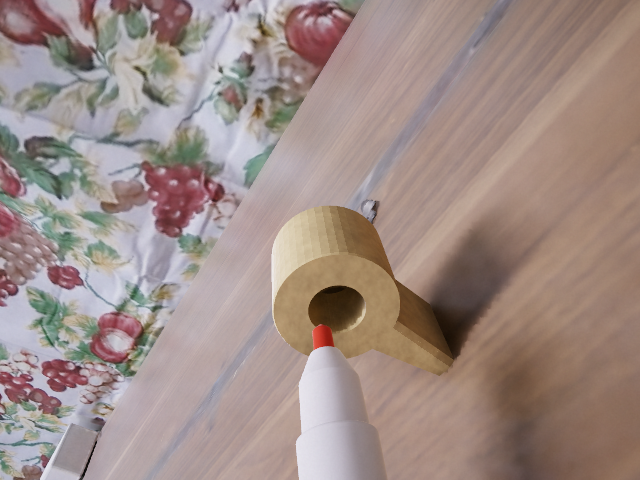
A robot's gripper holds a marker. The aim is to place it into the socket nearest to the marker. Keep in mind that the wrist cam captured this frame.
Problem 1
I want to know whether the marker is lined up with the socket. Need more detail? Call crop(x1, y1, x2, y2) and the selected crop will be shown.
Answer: crop(140, 170, 440, 470)
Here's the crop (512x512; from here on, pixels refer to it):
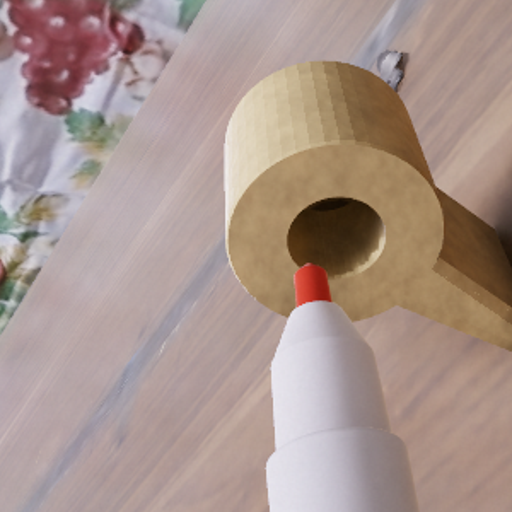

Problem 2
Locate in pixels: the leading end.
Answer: (308, 262)

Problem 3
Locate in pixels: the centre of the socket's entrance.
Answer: (336, 239)

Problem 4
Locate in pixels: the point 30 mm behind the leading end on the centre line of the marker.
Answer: (340, 482)

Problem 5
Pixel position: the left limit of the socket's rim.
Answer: (287, 246)

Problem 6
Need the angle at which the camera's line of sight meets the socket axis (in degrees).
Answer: 35°

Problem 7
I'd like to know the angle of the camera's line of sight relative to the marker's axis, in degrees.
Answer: 56°

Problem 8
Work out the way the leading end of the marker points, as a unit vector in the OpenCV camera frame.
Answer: [-0.12, -0.73, 0.67]

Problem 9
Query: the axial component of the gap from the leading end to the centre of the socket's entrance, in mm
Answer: 9.6 mm

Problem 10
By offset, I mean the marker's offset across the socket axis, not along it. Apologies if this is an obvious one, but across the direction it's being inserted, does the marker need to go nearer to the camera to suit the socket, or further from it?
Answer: further

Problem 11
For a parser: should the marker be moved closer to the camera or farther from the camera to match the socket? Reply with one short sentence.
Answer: It should be moved farther from the camera.

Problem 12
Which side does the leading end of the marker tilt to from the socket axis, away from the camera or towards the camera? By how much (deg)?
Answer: towards, 20°

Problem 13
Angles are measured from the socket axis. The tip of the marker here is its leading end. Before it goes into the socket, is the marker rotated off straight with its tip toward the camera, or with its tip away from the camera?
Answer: It's rotated with its tip toward the camera.

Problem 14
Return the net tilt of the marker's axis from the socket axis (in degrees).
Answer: 20°
